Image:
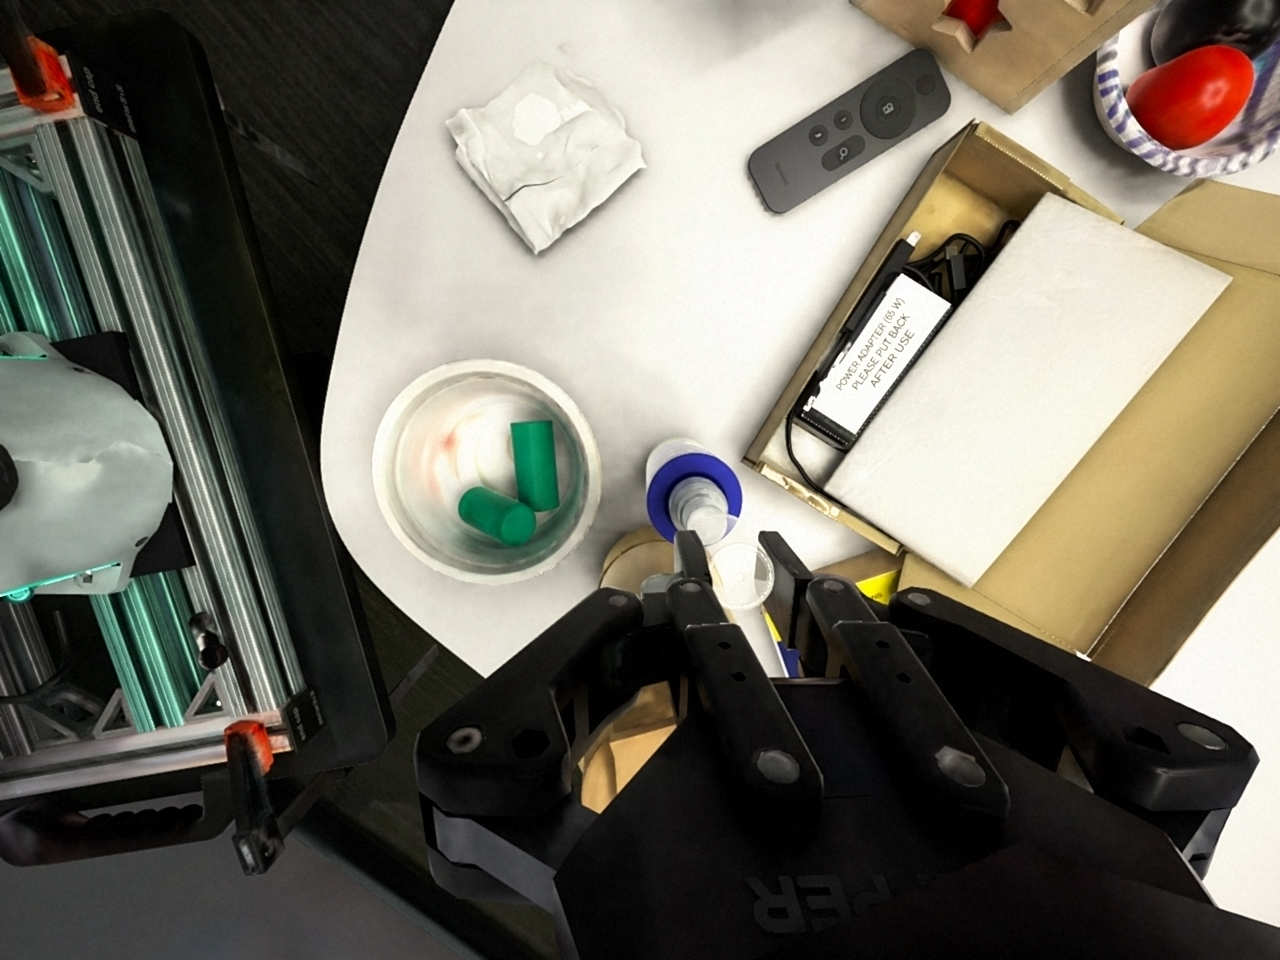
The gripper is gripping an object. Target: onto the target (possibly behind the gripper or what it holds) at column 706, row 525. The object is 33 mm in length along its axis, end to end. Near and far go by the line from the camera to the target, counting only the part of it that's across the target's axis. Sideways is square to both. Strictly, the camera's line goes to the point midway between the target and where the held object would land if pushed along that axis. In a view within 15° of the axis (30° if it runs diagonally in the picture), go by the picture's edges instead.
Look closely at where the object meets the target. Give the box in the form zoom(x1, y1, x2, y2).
zoom(660, 490, 800, 630)
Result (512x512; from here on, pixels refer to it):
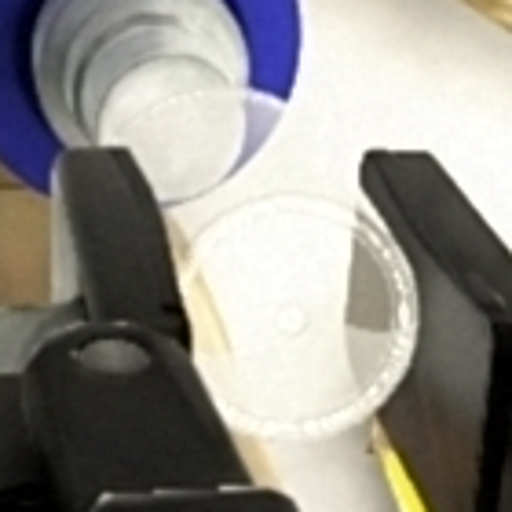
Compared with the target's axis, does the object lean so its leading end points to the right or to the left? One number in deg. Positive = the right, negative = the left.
-3
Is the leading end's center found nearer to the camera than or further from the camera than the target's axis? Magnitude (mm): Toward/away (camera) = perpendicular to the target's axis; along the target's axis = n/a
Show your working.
Leading end at (217, 223), target at (170, 128)
Gap along the axis ≈ 31.6 mm
Pushed straight on, it lands at (178, 143)
Its miss has a component of 17.0 px further from the camera
Scale that way ≈ 8.41 px/mm
Offset = 17.0 / 8.41 = 2.0 mm
Final answer: 2.0 mm further
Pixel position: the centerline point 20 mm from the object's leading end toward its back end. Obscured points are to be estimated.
(258, 277)
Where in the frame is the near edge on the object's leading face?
(157, 100)
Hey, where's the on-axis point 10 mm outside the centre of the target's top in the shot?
(181, 150)
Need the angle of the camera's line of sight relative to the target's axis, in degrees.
15
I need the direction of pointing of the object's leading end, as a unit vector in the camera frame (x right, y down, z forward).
[-0.02, -0.10, 0.99]
